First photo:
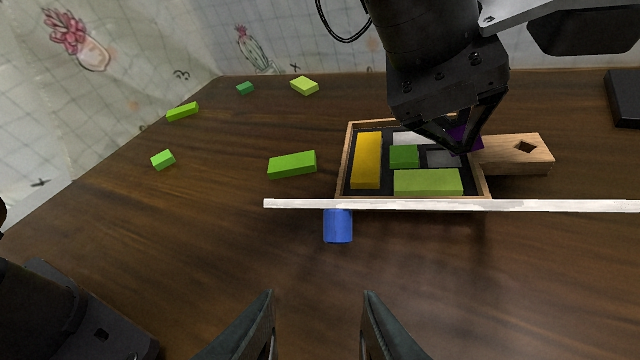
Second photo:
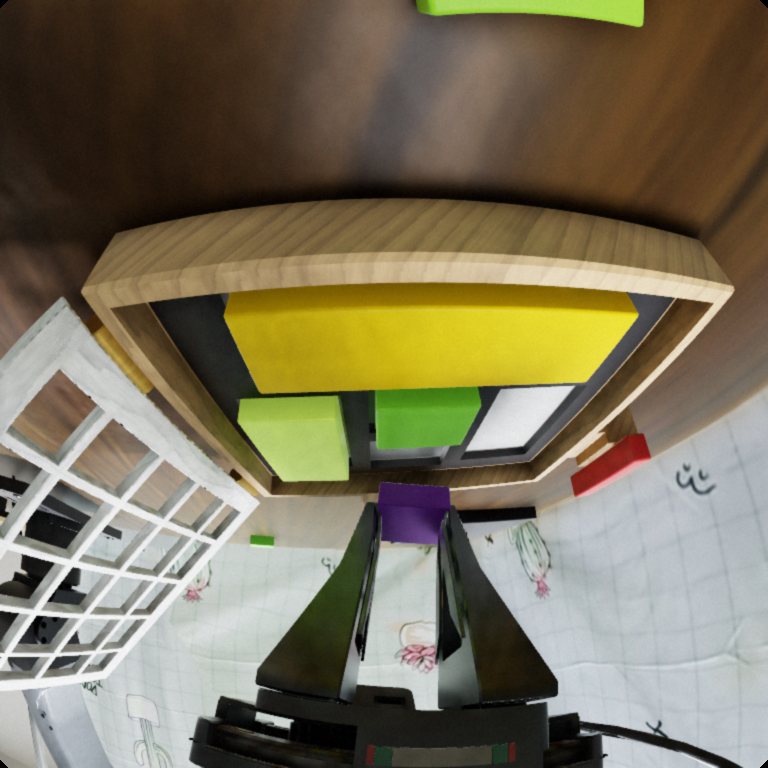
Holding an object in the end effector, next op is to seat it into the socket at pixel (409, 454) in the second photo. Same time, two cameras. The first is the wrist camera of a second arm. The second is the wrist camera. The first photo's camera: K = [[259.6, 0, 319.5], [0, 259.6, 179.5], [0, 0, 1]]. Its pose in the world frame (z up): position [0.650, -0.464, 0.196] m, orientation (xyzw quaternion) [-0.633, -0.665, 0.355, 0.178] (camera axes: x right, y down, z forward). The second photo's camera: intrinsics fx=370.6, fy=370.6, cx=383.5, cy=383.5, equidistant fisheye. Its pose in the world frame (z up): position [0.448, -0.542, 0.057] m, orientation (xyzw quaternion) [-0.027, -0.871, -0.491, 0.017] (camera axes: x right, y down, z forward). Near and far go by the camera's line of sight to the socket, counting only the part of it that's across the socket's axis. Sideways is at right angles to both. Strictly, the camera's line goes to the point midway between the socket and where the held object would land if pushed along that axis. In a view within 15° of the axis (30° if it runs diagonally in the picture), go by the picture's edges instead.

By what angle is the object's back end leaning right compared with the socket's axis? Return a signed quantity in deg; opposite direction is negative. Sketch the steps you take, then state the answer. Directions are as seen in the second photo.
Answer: Leading end at (411,504)
10 mm back along its center line: (411,524)
If it were straight, that would be at (413,527)
The difference has a component of 2.3 px left
At about 2.51 px/mm, that's 2.3 / 2.51 = 0.9 mm
Its back end leans asin(0.9 / 10) = 5° that way, so its leading end points right
=> -5

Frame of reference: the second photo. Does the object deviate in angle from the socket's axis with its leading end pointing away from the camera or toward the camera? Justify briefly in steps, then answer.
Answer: If it were straight, the object would be seen about 78° from end-on
It's seen about 53° from end-on
Its back end leans 78 - 53 = 25° toward the camera, so its leading end points away from the camera
=> away

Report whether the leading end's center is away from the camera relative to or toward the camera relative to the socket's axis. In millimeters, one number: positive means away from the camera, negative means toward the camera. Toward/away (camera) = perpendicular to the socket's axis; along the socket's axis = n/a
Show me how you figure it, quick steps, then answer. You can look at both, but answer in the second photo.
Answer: The second photo: leading end at (411,504), socket at (409,454)
The first photo: leading end at (465,142), socket at (442,157)
Let g be the gap along the axis, d the offset away from the second photo's camera, and s the offset to the right in the second photo
s ≈ -0.6 mm
In the second photo it looks 20.9 mm out along the axis: 0.94 g + 0.34 d = 20.9
In the first photo it looks 17.0 mm across the axis (right is positive): 0.95 d - 0.31 s = 17.0
Solving: g = 15.8 mm, d = 17.7 mm
=> 17.7
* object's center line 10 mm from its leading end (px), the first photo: (462,135)
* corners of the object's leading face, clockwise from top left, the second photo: (380,480), (450,486), (439,524), (377,519)
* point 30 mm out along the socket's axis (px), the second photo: (415,531)
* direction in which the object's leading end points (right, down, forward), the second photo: [0.08, -0.57, 0.82]
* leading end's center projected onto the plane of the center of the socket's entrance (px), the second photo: (408,468)
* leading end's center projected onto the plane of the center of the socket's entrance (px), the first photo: (462,155)
